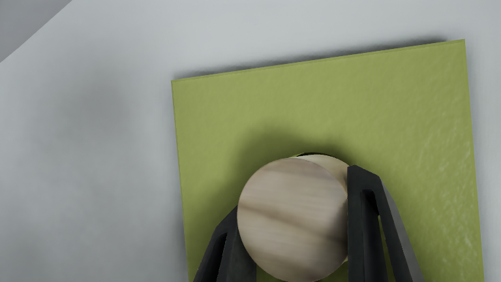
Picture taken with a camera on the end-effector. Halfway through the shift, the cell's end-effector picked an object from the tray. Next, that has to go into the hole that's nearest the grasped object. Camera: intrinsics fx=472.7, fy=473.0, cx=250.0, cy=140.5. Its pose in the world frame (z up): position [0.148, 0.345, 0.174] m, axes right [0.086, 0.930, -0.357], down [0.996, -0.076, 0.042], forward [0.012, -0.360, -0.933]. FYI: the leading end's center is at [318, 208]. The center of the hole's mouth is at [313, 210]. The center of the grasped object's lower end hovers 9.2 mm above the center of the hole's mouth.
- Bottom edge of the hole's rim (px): [313, 267]
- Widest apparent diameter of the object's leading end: 110 px
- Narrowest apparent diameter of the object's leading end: 101 px
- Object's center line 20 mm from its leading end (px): [294, 219]
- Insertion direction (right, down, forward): [0.36, -0.04, 0.93]
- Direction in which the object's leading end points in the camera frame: [0.43, -0.02, 0.90]
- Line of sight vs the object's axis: 19.5°
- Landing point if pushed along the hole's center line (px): [324, 203]
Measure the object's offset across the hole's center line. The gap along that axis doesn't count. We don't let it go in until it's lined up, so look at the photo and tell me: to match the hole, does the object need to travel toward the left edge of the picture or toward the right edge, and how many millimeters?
Toward the left edge, 3.6 mm
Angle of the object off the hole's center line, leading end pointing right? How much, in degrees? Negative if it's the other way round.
4.6
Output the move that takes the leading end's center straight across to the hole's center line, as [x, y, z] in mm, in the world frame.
[2.2, -3.8, 0.0]
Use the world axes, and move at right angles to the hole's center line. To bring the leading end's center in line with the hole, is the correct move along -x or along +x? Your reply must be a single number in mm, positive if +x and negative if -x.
2.2
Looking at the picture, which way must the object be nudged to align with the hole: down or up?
Down
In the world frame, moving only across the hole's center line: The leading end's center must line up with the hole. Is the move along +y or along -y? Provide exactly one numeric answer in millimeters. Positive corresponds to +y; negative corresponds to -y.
-3.8
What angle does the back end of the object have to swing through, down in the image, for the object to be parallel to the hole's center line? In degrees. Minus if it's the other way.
1.4
